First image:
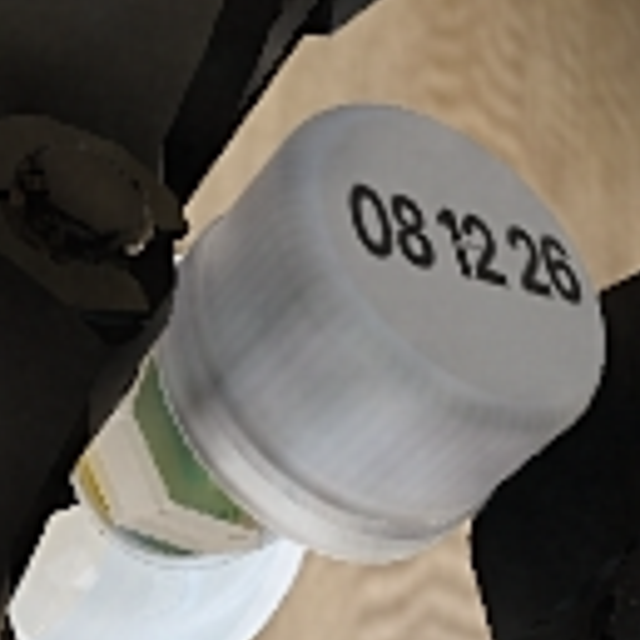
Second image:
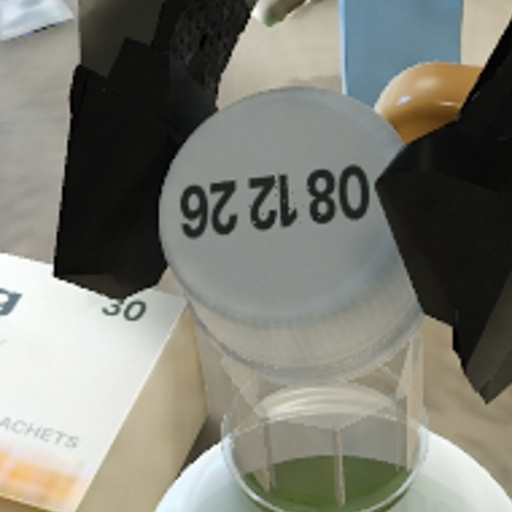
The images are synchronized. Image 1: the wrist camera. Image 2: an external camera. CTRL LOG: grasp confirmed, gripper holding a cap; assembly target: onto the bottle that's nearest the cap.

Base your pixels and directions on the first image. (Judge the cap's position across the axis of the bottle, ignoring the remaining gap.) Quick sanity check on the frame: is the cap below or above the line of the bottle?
Below
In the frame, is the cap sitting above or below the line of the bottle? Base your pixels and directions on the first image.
Below
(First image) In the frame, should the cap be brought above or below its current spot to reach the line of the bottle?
Above
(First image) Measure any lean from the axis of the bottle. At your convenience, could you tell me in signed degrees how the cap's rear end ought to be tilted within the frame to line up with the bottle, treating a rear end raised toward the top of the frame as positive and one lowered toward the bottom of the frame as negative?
-17°
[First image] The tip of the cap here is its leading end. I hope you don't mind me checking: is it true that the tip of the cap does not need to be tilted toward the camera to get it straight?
Yes
